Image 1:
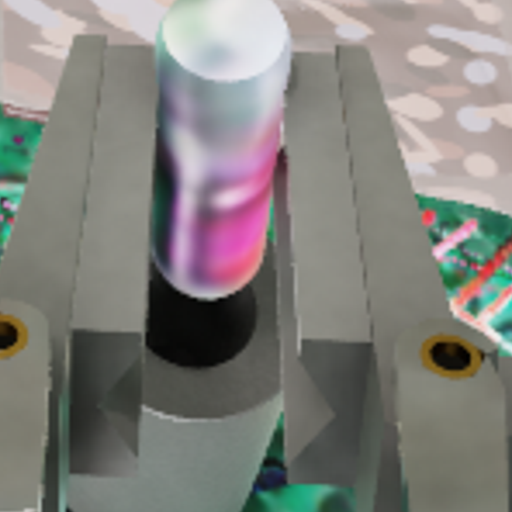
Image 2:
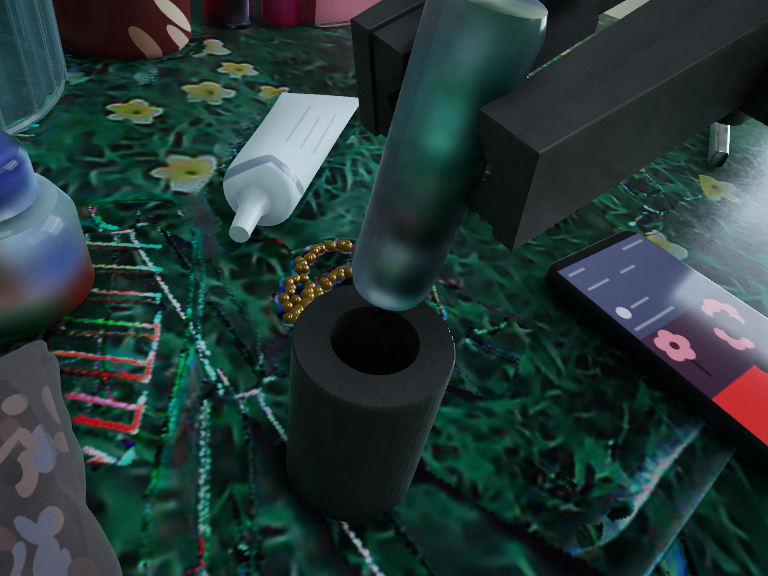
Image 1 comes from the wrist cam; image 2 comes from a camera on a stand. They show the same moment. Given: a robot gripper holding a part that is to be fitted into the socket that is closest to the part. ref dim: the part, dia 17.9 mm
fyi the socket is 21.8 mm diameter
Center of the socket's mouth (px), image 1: [193, 306]
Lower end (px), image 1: [206, 252]
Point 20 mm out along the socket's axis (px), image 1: [210, 244]
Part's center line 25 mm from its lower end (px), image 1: [213, 168]
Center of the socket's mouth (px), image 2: [375, 338]
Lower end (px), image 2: [389, 282]
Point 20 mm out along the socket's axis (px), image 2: [387, 277]
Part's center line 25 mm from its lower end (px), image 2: [423, 189]
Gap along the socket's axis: 18.3 mm
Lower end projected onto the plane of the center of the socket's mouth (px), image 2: [377, 338]
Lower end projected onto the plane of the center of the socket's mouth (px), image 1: [191, 309]
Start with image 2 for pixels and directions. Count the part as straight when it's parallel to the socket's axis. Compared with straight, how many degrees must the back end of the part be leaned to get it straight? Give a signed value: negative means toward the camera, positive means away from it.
+1.8°
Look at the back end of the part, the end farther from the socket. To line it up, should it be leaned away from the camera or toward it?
Away
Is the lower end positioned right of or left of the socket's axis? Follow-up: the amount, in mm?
0.5 mm right
